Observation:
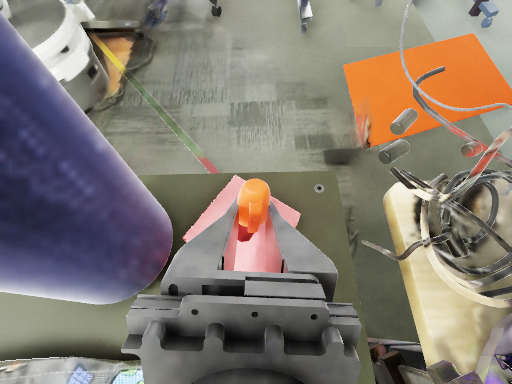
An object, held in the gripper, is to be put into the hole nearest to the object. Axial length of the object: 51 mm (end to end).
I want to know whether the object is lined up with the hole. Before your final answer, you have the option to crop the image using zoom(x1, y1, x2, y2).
zoom(200, 170, 300, 270)
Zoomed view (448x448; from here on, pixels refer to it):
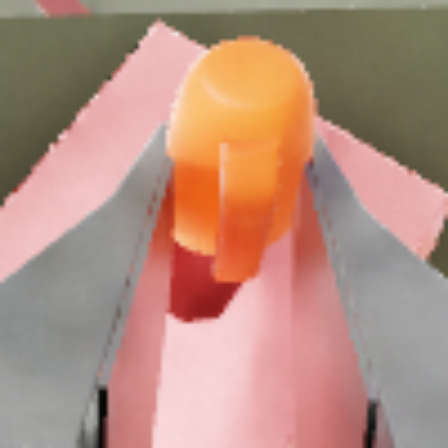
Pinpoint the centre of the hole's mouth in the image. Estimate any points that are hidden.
(193, 248)
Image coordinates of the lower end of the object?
(231, 215)
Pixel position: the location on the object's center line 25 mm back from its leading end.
(239, 156)
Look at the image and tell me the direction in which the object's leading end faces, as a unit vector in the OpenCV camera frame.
[-0.07, 0.43, 0.90]
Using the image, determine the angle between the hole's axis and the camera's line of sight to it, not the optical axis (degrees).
21°
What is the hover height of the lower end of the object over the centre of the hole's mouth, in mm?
7 mm
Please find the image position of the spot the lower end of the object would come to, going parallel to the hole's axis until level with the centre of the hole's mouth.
(232, 229)
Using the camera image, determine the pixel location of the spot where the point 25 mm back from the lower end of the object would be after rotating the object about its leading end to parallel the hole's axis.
(225, 150)
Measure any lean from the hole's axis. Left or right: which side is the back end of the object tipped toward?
Right
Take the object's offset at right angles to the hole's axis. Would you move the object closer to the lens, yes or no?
Yes
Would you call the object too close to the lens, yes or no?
No
